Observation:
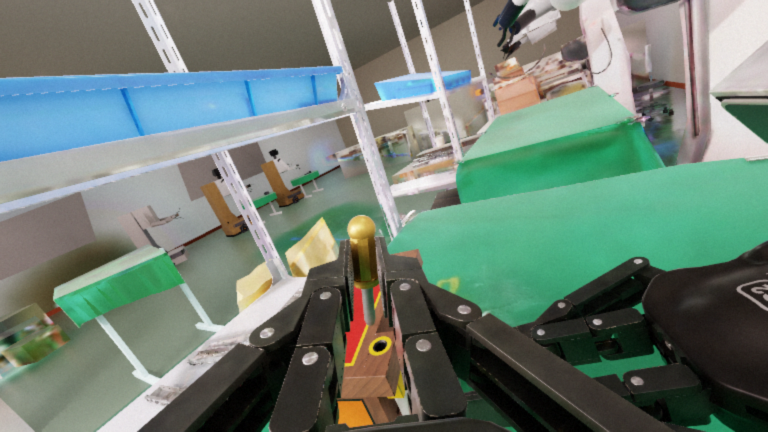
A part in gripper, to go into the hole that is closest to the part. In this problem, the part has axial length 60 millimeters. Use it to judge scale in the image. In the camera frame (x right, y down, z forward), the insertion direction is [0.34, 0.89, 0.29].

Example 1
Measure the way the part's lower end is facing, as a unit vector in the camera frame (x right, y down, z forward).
[0.07, 0.97, 0.23]
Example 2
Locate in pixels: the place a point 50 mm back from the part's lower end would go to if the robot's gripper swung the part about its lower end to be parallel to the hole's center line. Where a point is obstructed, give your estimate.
(334, 243)
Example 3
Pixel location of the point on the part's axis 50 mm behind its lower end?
(362, 234)
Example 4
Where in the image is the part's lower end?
(370, 323)
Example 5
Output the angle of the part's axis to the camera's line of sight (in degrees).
57 degrees
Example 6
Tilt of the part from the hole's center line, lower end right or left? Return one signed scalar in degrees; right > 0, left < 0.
-16
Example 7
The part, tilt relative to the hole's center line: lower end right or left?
Left
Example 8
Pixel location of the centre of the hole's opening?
(380, 345)
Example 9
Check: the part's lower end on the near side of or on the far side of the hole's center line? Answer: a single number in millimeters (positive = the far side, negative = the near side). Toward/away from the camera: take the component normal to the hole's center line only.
+3.4
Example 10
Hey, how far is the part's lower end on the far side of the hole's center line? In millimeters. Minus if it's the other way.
+3.4
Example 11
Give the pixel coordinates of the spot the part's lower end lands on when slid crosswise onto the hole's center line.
(371, 327)
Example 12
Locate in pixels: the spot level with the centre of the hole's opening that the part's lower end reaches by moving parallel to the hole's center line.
(378, 341)
